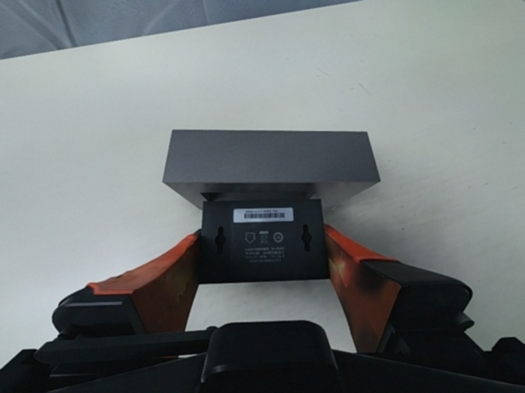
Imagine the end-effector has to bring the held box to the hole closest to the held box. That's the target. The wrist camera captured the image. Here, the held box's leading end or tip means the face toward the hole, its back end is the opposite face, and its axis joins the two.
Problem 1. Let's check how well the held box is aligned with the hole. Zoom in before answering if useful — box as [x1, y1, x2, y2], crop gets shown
[140, 160, 350, 370]
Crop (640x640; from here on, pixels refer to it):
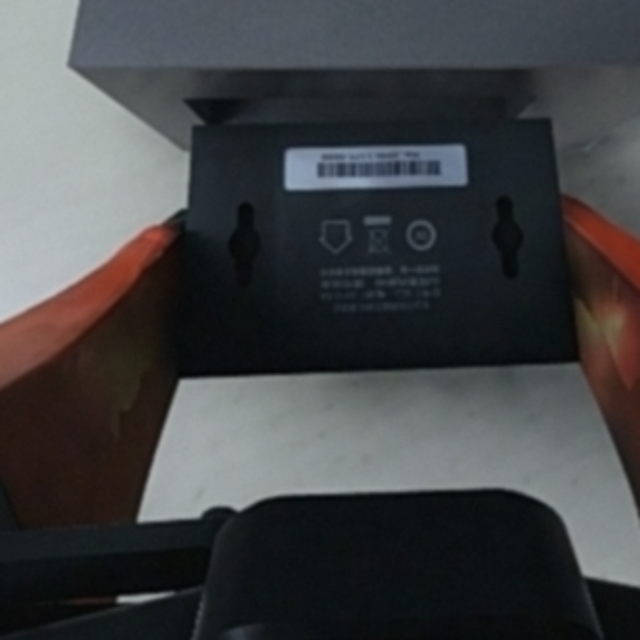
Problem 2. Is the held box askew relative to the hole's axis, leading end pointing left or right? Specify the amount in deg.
0°
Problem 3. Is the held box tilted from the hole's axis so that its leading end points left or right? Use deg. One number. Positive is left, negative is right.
0
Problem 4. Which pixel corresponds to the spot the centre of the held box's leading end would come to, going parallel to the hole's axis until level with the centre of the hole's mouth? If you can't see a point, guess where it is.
[372, 113]
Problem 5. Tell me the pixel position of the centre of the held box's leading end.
[372, 131]
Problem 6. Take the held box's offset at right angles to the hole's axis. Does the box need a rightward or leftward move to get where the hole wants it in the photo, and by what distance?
Leftward, 2.7 mm
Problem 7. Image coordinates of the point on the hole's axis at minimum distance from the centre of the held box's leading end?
[361, 131]
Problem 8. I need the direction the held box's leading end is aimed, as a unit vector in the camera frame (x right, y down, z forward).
[-0.03, -0.97, 0.25]
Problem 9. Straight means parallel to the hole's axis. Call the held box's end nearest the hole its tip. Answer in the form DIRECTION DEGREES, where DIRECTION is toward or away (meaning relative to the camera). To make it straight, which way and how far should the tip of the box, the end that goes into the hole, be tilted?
away 4
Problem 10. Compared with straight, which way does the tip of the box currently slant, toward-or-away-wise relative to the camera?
Toward the camera
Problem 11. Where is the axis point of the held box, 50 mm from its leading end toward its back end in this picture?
[378, 348]
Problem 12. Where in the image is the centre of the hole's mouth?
[361, 113]
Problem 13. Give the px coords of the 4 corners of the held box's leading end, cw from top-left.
[192, 124], [551, 117], [519, 136], [219, 143]
